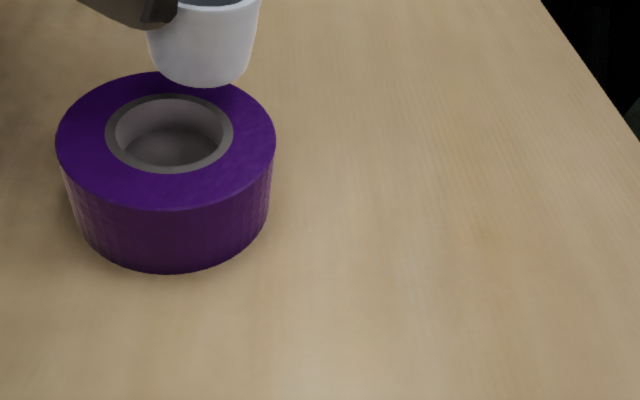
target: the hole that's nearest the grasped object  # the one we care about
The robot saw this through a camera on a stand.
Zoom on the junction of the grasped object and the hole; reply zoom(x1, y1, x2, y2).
zoom(10, 0, 330, 320)
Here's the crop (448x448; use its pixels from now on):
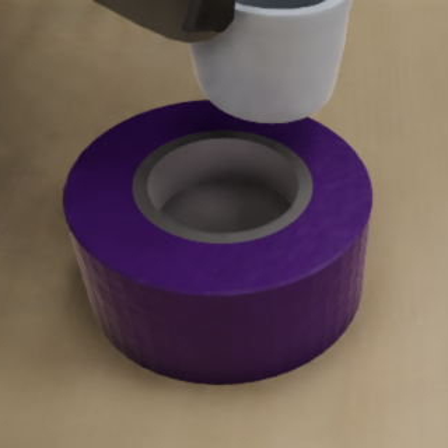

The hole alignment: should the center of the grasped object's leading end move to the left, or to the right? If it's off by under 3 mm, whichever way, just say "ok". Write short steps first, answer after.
Leading end at [266, 87], hole at [225, 182]
Gap along the axis ≈ 15.5 mm
Pushed straight in, it lands at [268, 152]
Its miss has a component of 44.6 px to the right
Scale that way ≈ 5.13 px/mm
Offset = 44.6 / 5.13 = 8.7 mm
Answer: left

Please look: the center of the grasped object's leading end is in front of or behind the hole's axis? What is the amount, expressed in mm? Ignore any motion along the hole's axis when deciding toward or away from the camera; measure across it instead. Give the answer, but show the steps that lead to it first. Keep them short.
Leading end at [266, 87], hole at [225, 182]
Gap along the axis ≈ 15.5 mm
Pushed straight in, it lands at [268, 152]
Its miss has a component of 30.2 px away from the viewer
Scale that way ≈ 3.16 px/mm
Offset = 30.2 / 3.16 = 9.6 mm
Answer: behind, 9.6 mm

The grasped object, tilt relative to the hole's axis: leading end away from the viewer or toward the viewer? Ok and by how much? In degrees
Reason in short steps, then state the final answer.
Leading end at [266, 87]
10 mm back along its center line: [267, 39]
If it were straight, that would be at [265, 39]
The difference has a component of 0.4 px toward the viewer
At about 2.88 px/mm, that's 0.4 / 2.88 = 0.1 mm
Its top leans asin(0.1 / 10) = 1° that way, so its leading end points away from the viewer
Answer: away, 1°

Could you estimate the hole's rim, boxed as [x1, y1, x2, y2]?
[147, 138, 298, 233]

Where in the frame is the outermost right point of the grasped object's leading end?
[332, 89]

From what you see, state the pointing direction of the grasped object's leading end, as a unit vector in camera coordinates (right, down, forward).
[-0.17, 0.67, 0.73]

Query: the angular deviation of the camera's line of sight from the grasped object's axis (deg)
56°

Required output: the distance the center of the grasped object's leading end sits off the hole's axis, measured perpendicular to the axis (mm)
12.9 mm
